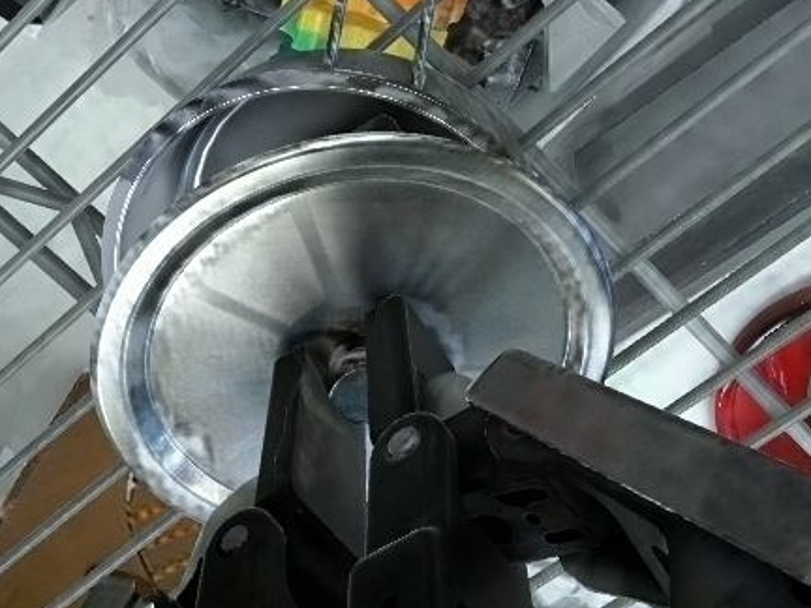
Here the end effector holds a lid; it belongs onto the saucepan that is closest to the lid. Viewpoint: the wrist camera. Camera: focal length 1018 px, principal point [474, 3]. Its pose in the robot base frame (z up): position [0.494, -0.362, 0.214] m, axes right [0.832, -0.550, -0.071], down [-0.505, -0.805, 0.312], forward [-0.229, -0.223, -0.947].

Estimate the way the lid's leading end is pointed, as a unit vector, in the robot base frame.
[-0.15, 0.21, -0.97]
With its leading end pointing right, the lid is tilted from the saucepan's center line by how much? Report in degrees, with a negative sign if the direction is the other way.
-15
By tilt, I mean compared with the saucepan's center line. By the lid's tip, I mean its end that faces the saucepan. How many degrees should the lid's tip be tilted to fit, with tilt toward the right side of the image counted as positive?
15°
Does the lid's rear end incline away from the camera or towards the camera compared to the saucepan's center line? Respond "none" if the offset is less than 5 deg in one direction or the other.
none
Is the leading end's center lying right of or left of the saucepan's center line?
right
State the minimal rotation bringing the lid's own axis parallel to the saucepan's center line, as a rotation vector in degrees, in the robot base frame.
[-12, -9, 0]
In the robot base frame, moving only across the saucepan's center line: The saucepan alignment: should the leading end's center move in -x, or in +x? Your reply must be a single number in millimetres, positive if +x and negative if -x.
-8.3
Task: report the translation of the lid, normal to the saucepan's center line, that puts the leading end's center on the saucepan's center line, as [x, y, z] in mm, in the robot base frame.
[-8.3, 6.8, 0.0]
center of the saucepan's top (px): [329, 290]
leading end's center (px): [364, 354]
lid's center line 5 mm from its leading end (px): [366, 373]
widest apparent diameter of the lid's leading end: 528 px
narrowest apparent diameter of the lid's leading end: 405 px
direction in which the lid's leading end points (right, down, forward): [-0.17, -0.39, 0.90]
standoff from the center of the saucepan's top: 19.0 mm
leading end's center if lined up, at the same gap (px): [309, 347]
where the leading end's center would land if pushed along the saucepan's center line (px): [380, 296]
